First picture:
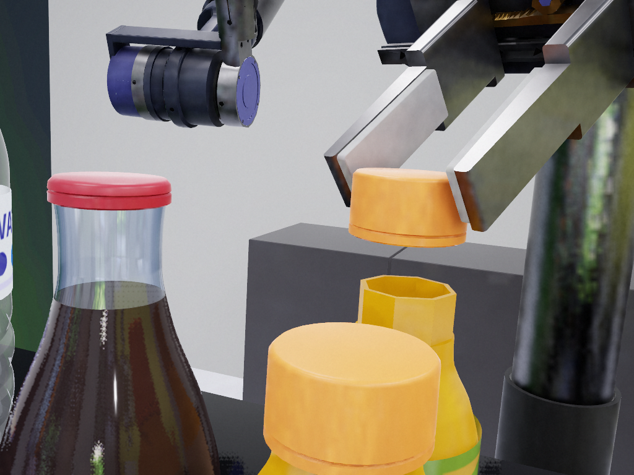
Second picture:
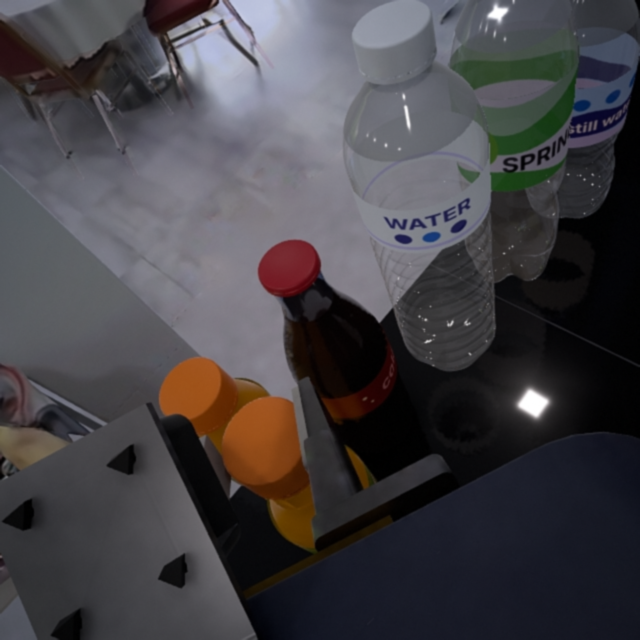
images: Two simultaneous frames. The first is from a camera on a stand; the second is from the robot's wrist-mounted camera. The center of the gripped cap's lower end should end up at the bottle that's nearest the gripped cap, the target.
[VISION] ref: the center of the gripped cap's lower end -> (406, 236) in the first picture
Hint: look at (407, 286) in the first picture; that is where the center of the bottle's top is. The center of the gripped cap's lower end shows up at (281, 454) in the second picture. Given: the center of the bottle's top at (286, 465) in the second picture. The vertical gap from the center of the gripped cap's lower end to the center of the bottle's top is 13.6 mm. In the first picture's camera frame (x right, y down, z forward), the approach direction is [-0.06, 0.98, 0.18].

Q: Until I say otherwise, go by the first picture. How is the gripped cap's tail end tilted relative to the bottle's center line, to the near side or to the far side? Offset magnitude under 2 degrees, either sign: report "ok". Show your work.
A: If it were straight, the gripped cap would be seen about 80° from end-on
It's seen about 80° from end-on
Its tail end leans 80 - 80 = 0°
Answer: ok

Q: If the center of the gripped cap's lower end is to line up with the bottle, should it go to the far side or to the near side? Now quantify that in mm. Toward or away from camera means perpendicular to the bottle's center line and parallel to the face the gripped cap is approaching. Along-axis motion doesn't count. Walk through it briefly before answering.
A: The first picture: leading end at (406, 236), bottle at (407, 286)
The second picture: leading end at (281, 454), bottle at (286, 465)
Let g be the gap along the axis, d the offset away from the first picture's camera, and s the offset to the right in the first picture
s ≈ -1.4 mm
In the first picture it looks 13.8 mm out along the axis: 0.97 g + 0.24 d = 13.8
In the second picture it looks 3.8 mm out along the axis: 0.45 g - 0.88 d - 0.14 s = 3.8
Solving: g = 13.5 mm, d = 2.8 mm
Answer: 2.8 mm to the near side
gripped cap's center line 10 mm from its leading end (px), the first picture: (409, 201)
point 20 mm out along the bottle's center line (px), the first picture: (413, 215)
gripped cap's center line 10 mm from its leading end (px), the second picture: (271, 445)
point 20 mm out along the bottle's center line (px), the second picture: (267, 449)
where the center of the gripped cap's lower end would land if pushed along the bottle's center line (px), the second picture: (294, 465)
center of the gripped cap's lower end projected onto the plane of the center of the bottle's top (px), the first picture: (402, 283)
